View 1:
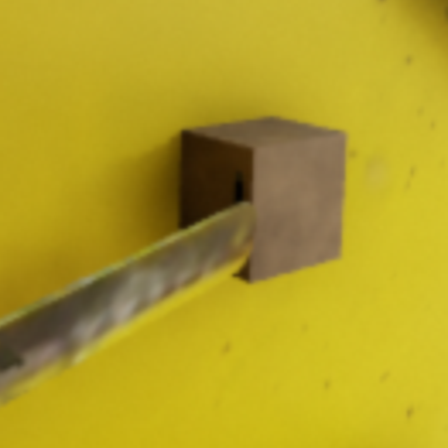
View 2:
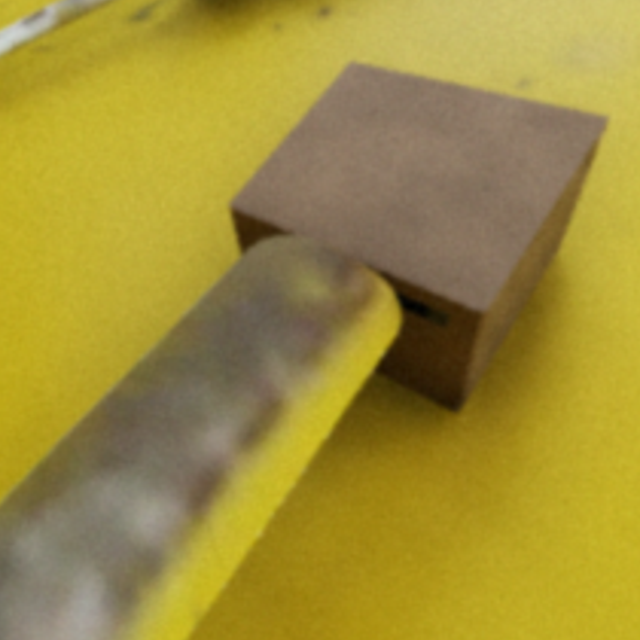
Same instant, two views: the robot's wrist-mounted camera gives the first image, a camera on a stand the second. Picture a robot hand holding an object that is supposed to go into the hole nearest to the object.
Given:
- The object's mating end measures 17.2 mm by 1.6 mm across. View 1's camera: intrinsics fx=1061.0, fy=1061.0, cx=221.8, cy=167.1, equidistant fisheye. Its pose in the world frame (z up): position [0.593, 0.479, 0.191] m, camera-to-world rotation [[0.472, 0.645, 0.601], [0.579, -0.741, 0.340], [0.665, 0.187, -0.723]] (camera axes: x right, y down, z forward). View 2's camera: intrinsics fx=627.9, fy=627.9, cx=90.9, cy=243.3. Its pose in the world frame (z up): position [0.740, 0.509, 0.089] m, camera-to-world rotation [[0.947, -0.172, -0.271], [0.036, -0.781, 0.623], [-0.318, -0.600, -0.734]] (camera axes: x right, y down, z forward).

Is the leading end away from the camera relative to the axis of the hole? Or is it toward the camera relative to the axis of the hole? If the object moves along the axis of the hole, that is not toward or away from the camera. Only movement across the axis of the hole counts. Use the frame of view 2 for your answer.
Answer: Toward

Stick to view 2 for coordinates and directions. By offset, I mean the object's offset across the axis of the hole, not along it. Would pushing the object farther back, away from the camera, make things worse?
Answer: No

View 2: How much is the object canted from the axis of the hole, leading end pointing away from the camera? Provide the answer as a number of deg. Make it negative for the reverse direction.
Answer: +15.1

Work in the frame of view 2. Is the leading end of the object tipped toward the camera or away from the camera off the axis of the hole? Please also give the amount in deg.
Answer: Away, 15.1°

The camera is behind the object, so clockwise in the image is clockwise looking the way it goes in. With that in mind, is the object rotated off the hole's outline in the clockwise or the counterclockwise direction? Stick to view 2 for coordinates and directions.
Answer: It's rotated off in the clockwise direction.

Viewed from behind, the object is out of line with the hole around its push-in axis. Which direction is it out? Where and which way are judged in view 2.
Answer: Clockwise
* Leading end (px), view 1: (252, 230)
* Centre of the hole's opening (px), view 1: (238, 219)
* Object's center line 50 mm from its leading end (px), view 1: (110, 304)
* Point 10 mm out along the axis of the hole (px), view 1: (204, 227)
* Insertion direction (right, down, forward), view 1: [0.75, -0.14, 0.65]
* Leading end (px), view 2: (344, 259)
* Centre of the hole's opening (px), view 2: (351, 279)
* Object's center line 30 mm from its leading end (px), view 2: (182, 450)
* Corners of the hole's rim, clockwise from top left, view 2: (284, 244), (428, 307), (427, 318), (286, 255)
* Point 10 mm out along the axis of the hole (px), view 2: (306, 341)
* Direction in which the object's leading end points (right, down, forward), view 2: [0.67, -0.54, 0.50]
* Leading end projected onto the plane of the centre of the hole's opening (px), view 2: (355, 245)
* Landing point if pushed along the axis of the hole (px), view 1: (259, 228)
